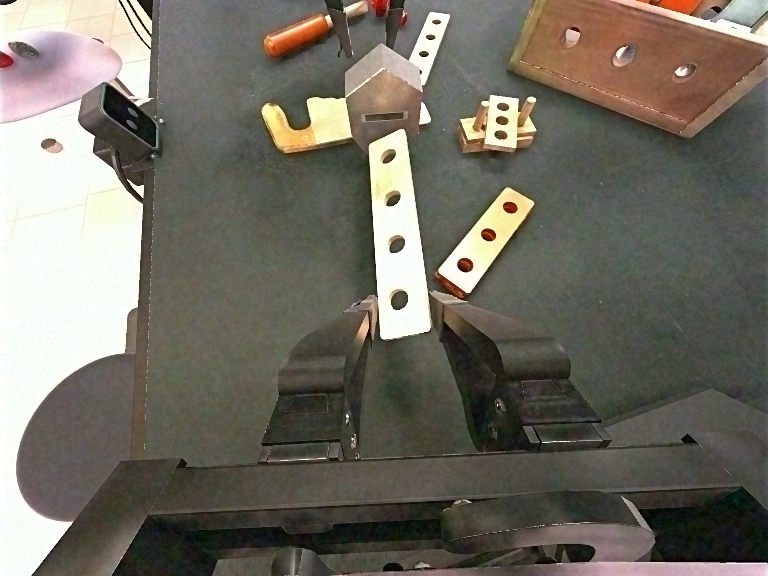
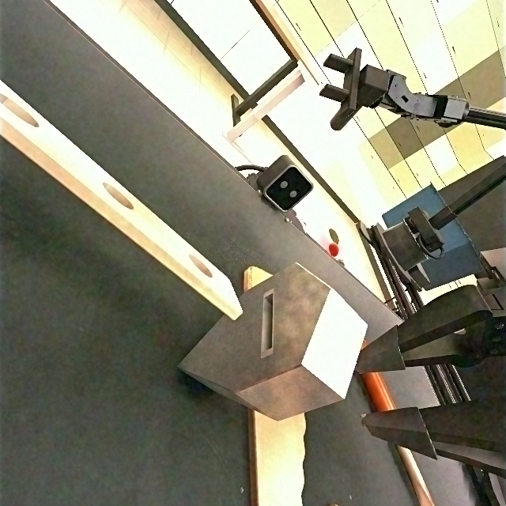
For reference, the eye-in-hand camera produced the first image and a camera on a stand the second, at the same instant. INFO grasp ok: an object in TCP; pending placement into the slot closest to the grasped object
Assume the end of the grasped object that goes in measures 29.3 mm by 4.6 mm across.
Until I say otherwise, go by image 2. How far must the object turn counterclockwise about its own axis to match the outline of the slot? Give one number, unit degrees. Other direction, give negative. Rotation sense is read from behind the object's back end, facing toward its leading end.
-23
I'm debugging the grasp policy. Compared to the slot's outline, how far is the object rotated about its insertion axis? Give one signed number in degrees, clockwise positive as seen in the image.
-23°
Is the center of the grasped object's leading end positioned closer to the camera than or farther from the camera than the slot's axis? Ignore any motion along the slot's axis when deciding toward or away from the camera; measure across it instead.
farther
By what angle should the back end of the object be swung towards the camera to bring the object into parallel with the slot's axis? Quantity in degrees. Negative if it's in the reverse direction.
-1
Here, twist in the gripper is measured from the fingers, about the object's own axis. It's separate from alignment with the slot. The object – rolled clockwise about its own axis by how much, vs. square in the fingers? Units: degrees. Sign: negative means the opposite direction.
-24
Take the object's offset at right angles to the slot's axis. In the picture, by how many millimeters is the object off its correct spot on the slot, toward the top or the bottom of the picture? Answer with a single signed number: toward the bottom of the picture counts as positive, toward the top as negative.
+2.7 mm
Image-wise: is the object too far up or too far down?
Too far down
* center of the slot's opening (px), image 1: [384, 116]
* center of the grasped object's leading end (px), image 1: [386, 138]
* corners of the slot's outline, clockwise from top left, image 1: [364, 114], [404, 112], [403, 118], [365, 121]
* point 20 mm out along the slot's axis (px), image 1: [386, 135]
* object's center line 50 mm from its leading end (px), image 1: [392, 191]
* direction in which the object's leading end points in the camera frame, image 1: [-0.07, -0.93, 0.35]
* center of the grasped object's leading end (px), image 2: [232, 299]
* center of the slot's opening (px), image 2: [267, 320]
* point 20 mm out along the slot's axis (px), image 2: [236, 293]
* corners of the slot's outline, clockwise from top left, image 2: [264, 297], [273, 292], [272, 347], [261, 352]
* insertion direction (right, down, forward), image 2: [0.65, 0.62, 0.44]
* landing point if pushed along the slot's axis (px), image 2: [262, 323]
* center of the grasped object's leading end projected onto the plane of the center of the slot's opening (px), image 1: [385, 120]
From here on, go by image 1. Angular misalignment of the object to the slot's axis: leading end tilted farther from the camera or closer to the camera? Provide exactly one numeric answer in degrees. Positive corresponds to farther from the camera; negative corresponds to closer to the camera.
0
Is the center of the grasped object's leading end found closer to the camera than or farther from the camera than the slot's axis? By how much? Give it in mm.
farther, 3.1 mm
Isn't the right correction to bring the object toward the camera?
Yes
